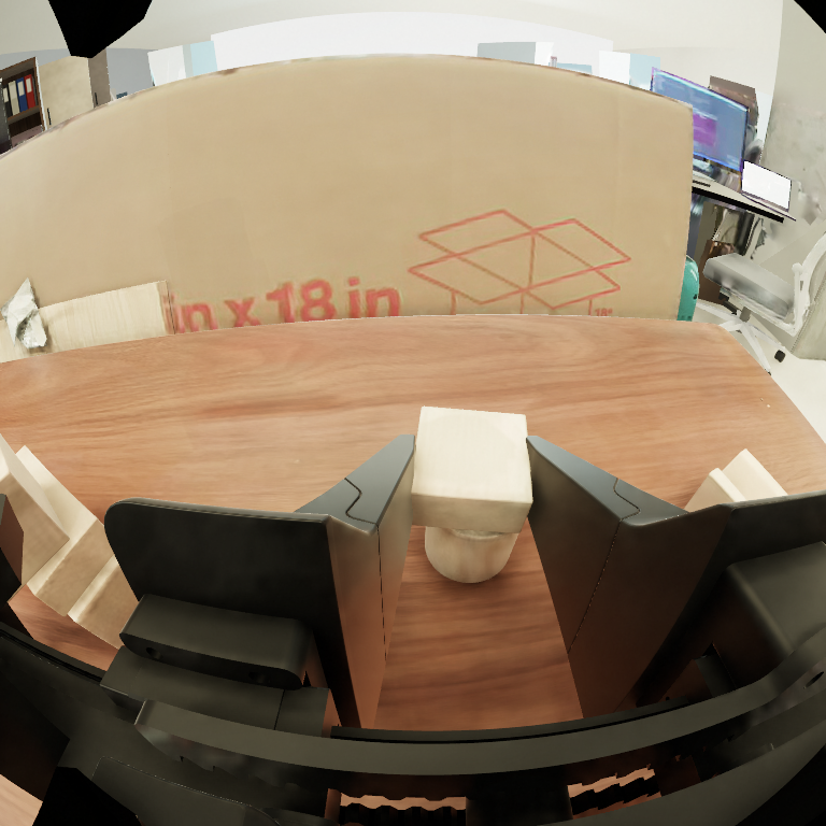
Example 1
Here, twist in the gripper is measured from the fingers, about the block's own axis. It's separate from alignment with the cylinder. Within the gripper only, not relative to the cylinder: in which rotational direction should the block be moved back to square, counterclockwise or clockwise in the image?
Counterclockwise
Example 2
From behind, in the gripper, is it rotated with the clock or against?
with
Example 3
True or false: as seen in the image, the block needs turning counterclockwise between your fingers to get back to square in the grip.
True
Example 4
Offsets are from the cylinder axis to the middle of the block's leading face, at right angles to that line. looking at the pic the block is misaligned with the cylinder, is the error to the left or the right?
to the left
